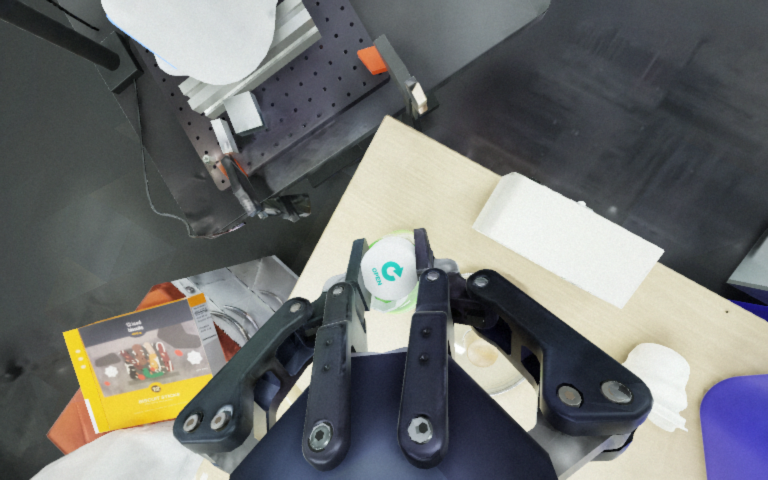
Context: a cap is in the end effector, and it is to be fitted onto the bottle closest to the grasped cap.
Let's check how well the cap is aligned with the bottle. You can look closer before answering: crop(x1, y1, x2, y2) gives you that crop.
crop(290, 140, 500, 350)
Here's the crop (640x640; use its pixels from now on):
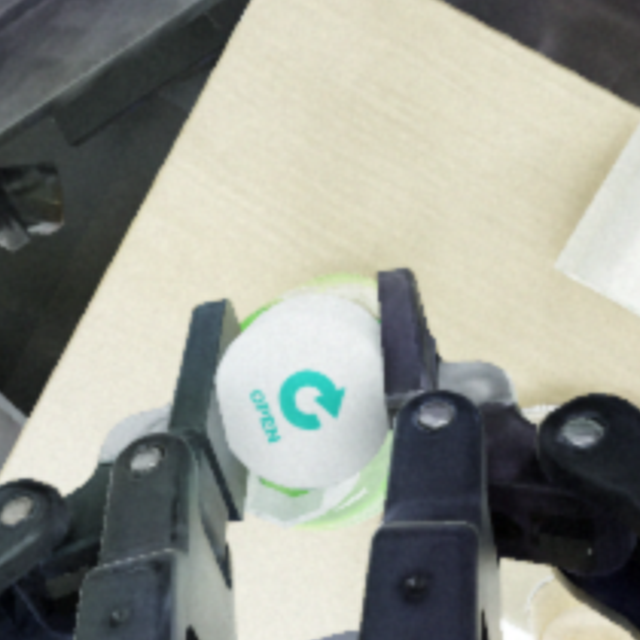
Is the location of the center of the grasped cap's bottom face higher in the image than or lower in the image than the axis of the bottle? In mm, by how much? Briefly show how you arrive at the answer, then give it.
Leading end at (316,373), bottle at (284,472)
Gap along the axis ≈ 22.2 mm
Pushed straight on, it lands at (326,356)
Its miss has a component of 117.7 px up in the image
Scale that way ≈ 4.65 px/mm
Offset = 117.7 / 4.65 = 25.3 mm
Final answer: higher, 25.3 mm
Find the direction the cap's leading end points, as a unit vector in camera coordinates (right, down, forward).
[0.15, -0.14, 0.98]
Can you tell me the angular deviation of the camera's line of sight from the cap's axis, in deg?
14 degrees
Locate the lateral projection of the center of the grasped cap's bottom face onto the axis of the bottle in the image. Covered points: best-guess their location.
(268,506)
